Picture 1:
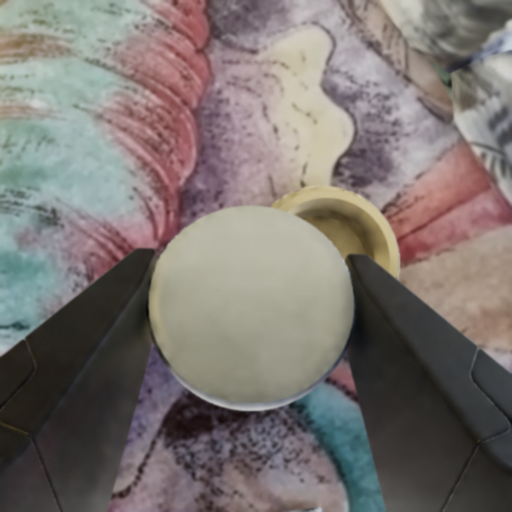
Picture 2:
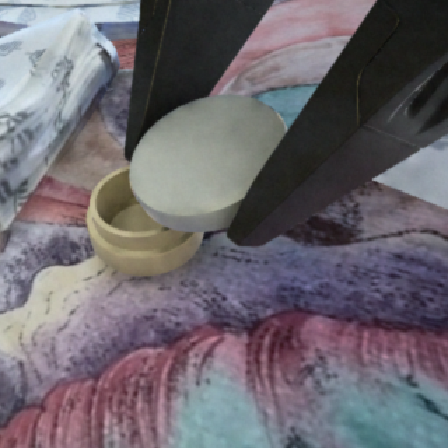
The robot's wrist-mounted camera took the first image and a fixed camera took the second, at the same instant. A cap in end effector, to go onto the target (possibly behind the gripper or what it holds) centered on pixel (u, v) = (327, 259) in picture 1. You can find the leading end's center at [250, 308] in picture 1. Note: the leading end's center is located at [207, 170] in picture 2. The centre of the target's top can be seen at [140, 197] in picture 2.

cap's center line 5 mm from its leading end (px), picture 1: [251, 301]
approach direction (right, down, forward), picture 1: [0.00, 0.07, 1.00]
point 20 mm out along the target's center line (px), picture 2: [133, 149]
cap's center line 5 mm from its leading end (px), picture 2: [202, 159]
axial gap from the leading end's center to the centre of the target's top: 1.6 cm
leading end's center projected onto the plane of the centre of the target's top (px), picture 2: [206, 210]
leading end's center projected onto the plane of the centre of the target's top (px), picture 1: [251, 306]
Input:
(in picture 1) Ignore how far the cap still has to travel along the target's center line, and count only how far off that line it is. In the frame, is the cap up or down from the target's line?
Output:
It's down from the line in the frame.
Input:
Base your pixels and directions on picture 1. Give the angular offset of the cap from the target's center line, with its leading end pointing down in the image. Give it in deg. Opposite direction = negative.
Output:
18
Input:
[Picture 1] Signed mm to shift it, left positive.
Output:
-18 mm
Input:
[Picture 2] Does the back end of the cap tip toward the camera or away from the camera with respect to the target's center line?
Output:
toward
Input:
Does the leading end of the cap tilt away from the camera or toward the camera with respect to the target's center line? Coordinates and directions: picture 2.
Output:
away
